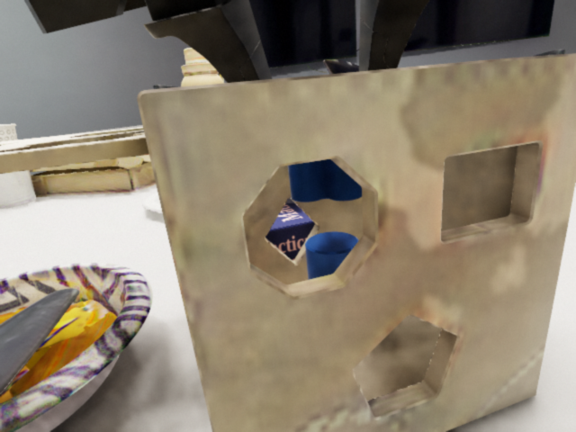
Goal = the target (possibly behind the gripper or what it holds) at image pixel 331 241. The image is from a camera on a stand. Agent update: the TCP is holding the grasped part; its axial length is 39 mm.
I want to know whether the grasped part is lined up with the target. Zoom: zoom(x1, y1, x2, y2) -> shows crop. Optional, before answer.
zoom(250, 130, 390, 270)
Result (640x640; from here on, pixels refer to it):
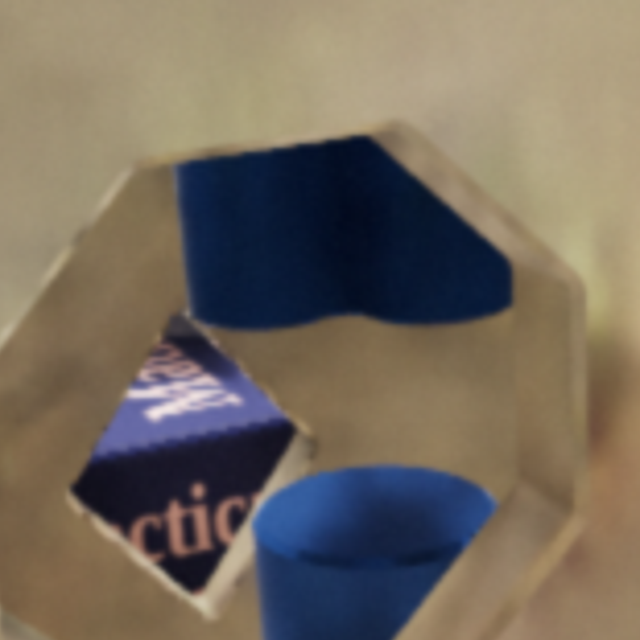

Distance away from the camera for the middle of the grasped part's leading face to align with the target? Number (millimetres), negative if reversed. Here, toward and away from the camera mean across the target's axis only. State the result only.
-5.9

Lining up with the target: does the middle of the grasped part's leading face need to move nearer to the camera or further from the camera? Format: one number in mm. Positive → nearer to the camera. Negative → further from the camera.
5.9

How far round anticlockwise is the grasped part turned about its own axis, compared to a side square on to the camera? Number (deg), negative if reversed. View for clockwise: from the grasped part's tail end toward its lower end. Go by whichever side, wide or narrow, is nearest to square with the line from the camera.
-8

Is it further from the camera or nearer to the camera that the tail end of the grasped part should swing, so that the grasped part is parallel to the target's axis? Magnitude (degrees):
1° further

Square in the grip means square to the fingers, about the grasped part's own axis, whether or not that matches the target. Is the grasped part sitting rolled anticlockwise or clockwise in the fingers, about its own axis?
clockwise

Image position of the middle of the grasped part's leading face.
[362, 281]

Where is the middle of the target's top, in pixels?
[374, 507]

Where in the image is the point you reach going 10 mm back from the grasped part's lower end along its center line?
[356, 197]

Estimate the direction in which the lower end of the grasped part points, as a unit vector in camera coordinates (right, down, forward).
[0.11, 0.94, 0.33]

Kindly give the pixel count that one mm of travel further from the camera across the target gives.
3.4

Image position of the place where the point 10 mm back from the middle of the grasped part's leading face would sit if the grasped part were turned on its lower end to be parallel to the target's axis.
[358, 196]

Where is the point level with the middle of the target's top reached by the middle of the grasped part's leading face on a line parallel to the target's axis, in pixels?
[374, 488]
